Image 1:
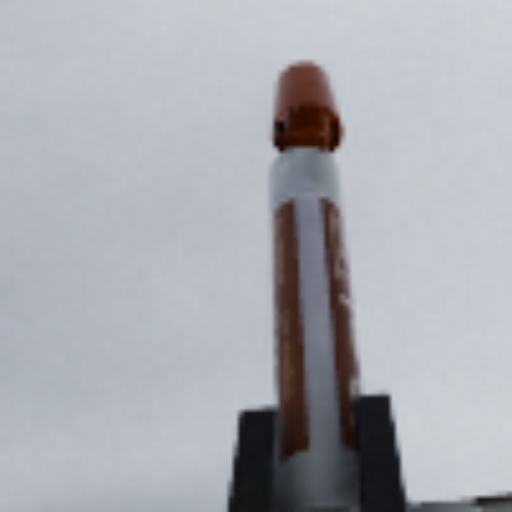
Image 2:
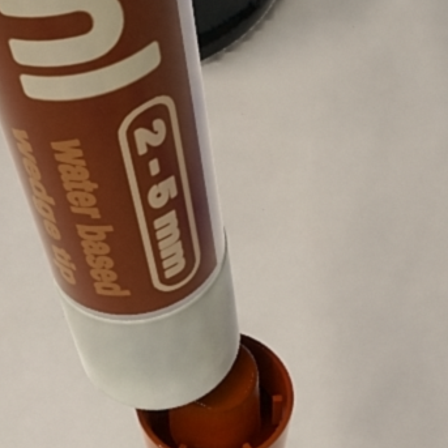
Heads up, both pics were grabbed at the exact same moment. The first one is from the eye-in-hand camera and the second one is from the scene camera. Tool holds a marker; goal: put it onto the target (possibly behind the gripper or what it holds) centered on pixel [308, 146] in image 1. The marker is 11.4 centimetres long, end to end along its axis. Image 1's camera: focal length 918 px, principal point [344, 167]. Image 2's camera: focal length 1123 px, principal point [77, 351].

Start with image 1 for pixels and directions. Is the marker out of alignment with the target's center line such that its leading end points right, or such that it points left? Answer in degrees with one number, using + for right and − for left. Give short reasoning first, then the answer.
Leading end at [304, 173]
50 mm back along its center line: [315, 334]
If it were straight, that would be at [316, 323]
The difference has a component of 2.4 px left
At about 4.88 px/mm, that's 2.4 / 4.88 = 0.5 mm
Its back end leans asin(0.5 / 50) = 1° that way, so its leading end points right
Answer: 1

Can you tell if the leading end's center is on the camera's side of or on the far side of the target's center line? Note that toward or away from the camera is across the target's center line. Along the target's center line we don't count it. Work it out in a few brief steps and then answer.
Image 1: leading end at [304, 173], target at [308, 146]
Image 2: leading end at [159, 342], target at [212, 370]
Let g be the gap along the axis, d the offset away from image 1's camera, and s the offset to the right in image 1
s ≈ -1.7 mm
In image 1 it looks 6.5 mm out along the axis: 0.59 g + 0.81 d + 0.01 s = 6.5
In image 2 it looks -5.6 mm across the axis (right is positive): -1.0 d - 0.02 s = -5.6
Solving: g = 3.3 mm, d = 5.6 mm
Answer: far side

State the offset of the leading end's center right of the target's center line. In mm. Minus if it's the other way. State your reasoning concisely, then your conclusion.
Leading end at [304, 173], target at [308, 146]
Gap along the axis ≈ 3.3 mm
Pushed straight on, it lands at [303, 165]
Its miss has a component of 7.0 px left
Scale that way ≈ 4.04 px/mm
Offset = 7.0 / 4.04 = 1.7 mm
Answer: -1.7

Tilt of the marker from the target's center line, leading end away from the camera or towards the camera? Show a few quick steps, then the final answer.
If it were straight, the marker would be seen about 38° from end-on
It's seen about 42° from end-on
Its back end leans 42 - 38 = 4° away from the camera, so its leading end points towards the camera
Answer: towards

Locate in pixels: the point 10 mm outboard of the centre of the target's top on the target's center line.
[311, 171]

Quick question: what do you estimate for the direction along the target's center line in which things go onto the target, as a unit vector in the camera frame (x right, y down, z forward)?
[-0.09, -0.61, 0.79]

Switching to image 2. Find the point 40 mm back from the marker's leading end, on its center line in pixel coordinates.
[92, 66]

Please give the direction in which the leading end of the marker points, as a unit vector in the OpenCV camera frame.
[0.20, 0.55, 0.81]

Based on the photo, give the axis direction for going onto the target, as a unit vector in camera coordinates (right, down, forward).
[0.12, 0.54, 0.83]

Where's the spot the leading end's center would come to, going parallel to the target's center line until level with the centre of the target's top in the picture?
[161, 358]
